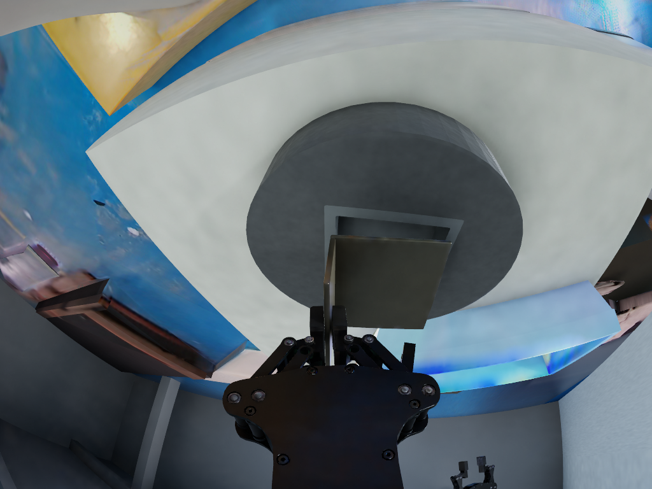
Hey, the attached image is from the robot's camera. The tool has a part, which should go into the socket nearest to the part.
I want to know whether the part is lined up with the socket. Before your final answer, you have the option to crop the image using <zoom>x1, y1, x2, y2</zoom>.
<zoom>280, 130, 540, 390</zoom>
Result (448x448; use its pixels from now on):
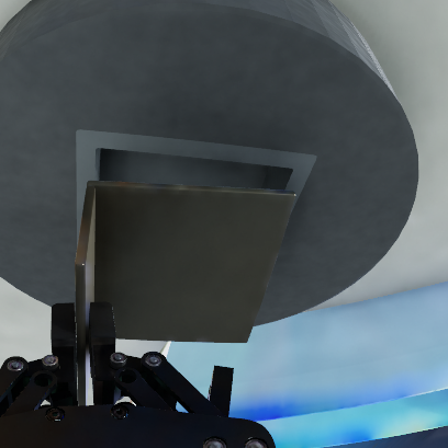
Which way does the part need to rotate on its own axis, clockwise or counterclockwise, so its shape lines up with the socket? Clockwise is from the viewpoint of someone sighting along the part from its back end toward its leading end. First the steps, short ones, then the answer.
Across its leading end, its midline runs from [87, 266] to [269, 274]
Matched to the socket, that would run from [87, 264] to [268, 276]
So it's rolled about 2° counterclockwise
=> clockwise
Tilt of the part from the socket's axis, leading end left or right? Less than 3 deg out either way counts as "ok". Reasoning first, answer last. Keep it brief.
Leading end at [180, 271]
30 mm back along its center line: [184, 334]
If it were straight, that would be at [178, 344]
The difference has a component of 5.7 px right
At about 2.95 px/mm, that's 5.7 / 2.95 = 1.9 mm
Its back end leans asin(1.9 / 30) = 4° that way, so its leading end points left
=> left
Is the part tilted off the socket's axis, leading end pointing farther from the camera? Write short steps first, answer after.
If it were straight, the part would be seen about 57° from end-on
It's seen about 45° from end-on
Its back end leans 57 - 45 = 12° closer to the camera, so its leading end points farther from the camera
=> yes
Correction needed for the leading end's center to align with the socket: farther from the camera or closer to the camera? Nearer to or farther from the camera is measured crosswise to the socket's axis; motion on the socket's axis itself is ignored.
farther
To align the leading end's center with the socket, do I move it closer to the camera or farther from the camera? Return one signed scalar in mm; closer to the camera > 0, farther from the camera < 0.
-9.2
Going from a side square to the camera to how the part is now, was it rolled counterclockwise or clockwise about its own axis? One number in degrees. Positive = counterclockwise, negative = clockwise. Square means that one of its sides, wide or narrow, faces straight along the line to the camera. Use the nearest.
-10
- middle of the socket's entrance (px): [180, 228]
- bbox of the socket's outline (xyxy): [91, 147, 293, 286]
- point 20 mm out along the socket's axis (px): [179, 268]
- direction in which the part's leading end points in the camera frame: [0.10, -0.59, 0.80]
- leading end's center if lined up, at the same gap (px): [179, 284]
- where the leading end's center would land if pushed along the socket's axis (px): [180, 214]
